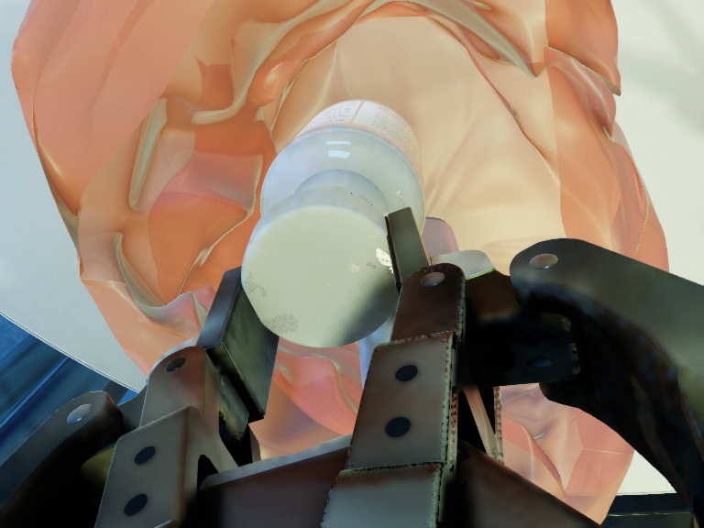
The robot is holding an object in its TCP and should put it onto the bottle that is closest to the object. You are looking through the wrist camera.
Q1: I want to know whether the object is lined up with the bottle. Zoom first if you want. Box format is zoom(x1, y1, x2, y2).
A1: zoom(250, 170, 470, 390)
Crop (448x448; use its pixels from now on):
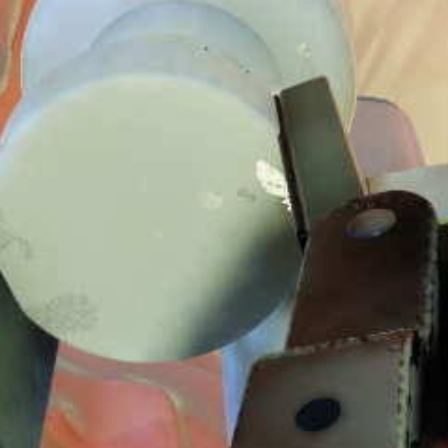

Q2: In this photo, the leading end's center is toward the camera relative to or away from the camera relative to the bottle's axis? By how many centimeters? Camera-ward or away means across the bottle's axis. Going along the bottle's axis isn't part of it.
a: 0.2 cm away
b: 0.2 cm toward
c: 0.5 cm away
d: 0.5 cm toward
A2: b

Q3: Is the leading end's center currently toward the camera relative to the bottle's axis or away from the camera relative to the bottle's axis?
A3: Toward

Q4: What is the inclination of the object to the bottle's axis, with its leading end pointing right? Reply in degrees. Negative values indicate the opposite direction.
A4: -7

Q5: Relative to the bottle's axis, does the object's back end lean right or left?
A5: Right
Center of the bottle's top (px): (168,136)
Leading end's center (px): (149,187)
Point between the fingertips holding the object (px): (163,206)
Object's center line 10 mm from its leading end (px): (147,224)
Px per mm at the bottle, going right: 6.9
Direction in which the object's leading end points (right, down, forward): [-0.02, -0.45, 0.89]
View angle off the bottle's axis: 23 deg
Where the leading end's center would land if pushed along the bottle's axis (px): (171,127)
